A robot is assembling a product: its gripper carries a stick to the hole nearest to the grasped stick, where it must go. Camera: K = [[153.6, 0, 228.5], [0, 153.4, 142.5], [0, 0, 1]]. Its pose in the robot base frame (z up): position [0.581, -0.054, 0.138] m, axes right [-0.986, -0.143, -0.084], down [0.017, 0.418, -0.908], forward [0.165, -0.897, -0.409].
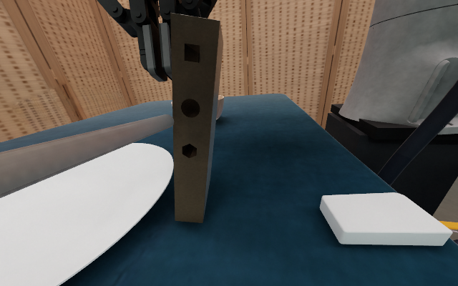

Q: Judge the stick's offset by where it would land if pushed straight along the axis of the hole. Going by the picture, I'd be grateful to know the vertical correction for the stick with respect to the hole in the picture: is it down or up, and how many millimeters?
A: Up, 2.6 mm
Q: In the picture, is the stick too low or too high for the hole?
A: It's too low in the picture.
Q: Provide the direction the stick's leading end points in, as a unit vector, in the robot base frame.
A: [0.08, -0.99, -0.14]
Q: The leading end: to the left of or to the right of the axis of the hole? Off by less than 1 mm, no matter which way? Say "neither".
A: Left
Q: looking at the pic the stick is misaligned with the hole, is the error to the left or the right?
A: to the left
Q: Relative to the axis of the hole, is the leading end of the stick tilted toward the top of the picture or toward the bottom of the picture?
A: Down
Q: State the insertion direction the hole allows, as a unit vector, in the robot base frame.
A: [0.15, -0.99, 0.00]
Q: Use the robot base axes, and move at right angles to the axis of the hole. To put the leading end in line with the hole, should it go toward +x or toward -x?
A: -x
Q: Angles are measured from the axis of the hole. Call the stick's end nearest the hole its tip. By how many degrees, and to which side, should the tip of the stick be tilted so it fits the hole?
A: 4° to the left
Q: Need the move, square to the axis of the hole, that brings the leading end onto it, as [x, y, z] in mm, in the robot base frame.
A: [-7.1, -1.1, 2.0]
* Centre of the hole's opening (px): x=190, y=108
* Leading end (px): x=168, y=120
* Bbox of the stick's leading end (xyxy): [161, 114, 174, 127]
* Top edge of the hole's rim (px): x=189, y=98
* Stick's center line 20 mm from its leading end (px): x=140, y=129
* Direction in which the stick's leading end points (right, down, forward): [0.07, -0.28, 0.96]
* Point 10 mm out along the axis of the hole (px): x=185, y=112
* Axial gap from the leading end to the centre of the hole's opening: 14.1 mm
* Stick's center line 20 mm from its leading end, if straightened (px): x=146, y=137
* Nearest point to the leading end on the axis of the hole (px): x=183, y=115
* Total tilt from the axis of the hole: 9 degrees
